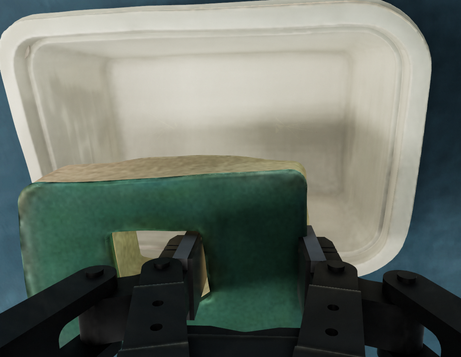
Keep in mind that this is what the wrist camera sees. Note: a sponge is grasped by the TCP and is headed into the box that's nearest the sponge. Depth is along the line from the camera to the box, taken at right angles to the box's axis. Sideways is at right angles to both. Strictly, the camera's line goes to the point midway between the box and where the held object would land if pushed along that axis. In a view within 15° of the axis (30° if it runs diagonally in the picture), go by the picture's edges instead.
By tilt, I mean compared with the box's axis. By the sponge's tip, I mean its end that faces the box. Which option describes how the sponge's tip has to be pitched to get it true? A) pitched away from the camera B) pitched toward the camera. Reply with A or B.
B

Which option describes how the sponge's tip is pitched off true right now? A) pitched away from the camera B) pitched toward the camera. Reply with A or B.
A

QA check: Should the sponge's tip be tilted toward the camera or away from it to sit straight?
The tip should be tilted 12.2° toward the camera.

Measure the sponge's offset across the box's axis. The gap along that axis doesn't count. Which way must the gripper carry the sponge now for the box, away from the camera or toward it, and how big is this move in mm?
Toward the camera, 29.8 mm.
